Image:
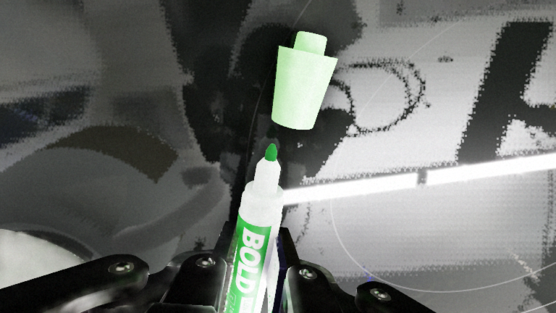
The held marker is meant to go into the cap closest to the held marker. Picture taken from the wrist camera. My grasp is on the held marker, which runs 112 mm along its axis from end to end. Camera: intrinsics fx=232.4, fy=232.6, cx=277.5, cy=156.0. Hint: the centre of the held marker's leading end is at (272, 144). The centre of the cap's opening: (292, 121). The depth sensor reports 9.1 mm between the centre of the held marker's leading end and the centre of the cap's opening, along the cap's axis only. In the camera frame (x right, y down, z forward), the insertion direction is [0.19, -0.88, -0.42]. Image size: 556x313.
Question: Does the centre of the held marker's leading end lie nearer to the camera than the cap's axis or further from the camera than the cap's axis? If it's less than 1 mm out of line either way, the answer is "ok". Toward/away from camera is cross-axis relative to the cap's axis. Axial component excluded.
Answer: Nearer
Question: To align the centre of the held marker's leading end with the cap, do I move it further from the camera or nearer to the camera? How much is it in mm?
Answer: 2.1 mm further
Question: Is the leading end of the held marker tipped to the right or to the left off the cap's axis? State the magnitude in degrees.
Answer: 1° left
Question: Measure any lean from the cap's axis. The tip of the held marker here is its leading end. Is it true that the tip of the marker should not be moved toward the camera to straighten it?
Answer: No
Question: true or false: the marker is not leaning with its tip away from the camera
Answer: false
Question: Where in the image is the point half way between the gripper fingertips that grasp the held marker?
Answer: (253, 245)
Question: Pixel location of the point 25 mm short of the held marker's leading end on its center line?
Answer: (262, 201)
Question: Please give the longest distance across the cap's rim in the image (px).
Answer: 39
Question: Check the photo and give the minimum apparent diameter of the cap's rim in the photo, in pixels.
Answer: 11
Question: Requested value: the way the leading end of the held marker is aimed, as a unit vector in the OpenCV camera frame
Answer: [0.18, -0.91, -0.36]
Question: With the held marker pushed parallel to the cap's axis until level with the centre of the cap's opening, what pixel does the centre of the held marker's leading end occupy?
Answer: (277, 120)
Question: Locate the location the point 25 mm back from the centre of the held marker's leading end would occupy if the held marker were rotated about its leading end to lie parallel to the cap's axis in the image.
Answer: (261, 199)
